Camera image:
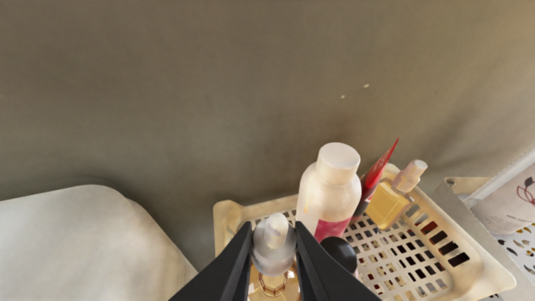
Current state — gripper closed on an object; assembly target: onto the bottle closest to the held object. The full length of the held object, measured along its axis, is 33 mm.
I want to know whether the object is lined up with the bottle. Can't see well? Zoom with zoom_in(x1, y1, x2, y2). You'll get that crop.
zoom_in(200, 181, 320, 301)
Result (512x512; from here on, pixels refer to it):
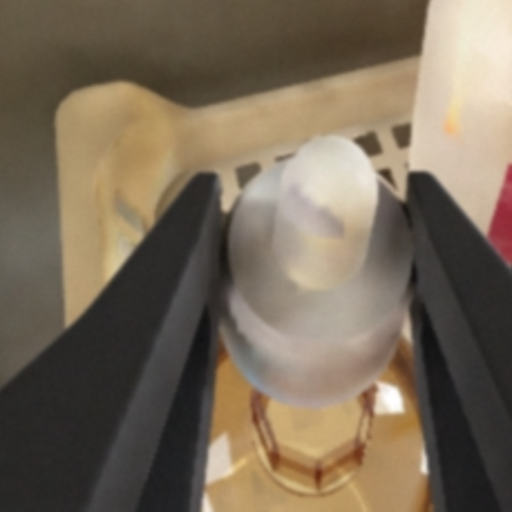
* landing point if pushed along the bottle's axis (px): [311, 380]
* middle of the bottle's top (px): [312, 392]
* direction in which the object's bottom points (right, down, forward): [0.02, 0.74, 0.67]
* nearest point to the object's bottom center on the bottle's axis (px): [312, 314]
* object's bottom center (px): [310, 300]
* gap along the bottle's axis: 3.22 cm
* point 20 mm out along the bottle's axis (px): [312, 347]
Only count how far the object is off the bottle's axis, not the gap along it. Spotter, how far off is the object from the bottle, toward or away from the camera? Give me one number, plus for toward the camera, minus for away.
-1.7 mm
